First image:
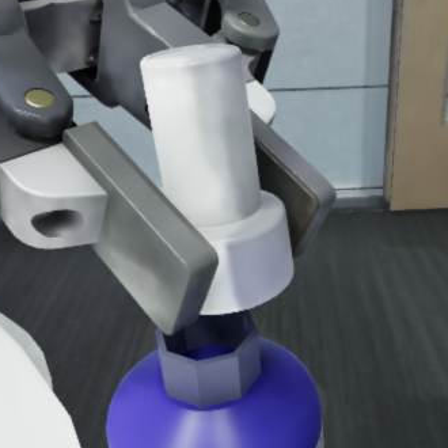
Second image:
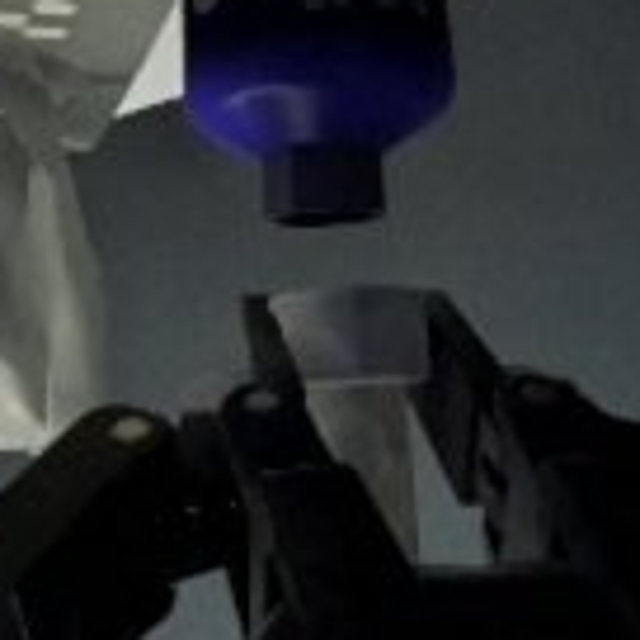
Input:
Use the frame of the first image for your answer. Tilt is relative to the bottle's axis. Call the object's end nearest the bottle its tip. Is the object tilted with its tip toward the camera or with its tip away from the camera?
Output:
It's tilted 4° with its tip toward the camera.
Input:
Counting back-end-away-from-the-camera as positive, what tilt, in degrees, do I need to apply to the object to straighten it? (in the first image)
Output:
-4 degrees
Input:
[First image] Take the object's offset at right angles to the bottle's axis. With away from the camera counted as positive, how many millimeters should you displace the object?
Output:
1 mm
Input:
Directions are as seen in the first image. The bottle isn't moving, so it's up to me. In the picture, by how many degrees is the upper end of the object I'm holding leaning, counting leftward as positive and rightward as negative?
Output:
3°
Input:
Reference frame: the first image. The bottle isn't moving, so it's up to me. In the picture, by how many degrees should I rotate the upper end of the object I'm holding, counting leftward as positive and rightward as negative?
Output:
-3°
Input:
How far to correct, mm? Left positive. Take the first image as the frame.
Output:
5 mm
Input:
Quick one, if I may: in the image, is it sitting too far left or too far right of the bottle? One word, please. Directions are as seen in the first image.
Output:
right
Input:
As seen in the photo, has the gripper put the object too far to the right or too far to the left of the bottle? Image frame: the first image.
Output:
It has put it too far to the right.
